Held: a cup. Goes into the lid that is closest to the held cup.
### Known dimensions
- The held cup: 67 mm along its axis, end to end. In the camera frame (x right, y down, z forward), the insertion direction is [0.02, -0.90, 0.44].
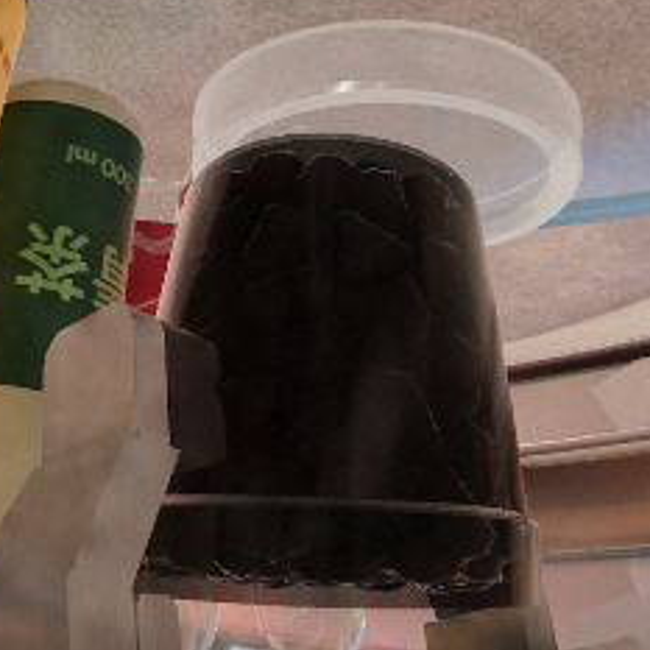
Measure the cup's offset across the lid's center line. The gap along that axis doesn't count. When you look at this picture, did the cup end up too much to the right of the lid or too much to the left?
left

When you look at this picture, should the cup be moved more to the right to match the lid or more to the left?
right

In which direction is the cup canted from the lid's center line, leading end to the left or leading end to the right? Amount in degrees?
0°

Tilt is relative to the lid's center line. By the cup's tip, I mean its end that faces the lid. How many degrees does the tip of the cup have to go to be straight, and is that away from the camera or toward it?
4°, toward the camera

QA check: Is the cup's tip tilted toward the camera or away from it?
The tip is tilted 4° away from the camera.
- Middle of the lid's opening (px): [387, 191]
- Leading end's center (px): [331, 209]
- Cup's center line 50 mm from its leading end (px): [321, 499]
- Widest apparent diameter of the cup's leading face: 291 px
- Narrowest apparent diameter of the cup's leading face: 137 px
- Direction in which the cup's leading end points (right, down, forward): [0.02, -0.87, 0.50]
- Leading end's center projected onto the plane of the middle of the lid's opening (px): [332, 190]
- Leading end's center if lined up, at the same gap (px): [387, 210]
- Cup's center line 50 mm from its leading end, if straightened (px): [321, 501]
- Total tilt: 4°
